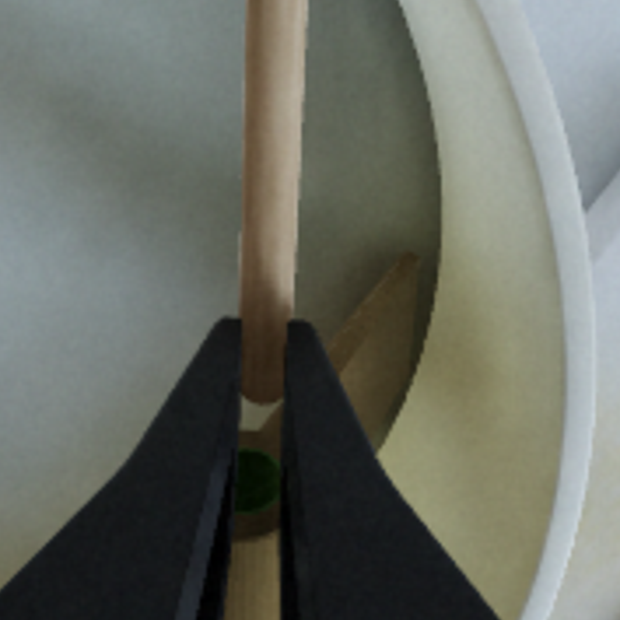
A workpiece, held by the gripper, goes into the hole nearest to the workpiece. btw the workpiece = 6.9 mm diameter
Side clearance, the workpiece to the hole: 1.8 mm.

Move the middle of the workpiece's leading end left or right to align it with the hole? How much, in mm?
Left, 2 mm
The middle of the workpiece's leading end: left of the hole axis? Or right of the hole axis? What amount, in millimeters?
Right, 2 mm
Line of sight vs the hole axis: 45°
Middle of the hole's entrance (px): (243, 479)
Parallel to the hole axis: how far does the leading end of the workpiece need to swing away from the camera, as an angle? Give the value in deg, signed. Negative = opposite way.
0
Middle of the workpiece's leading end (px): (262, 389)
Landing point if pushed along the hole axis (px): (260, 480)
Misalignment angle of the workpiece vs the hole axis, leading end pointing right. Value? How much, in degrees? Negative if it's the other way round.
0
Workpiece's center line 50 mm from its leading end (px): (275, 24)
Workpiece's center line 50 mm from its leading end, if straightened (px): (272, 24)
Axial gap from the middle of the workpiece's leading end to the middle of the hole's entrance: 15 mm
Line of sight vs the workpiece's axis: 50°
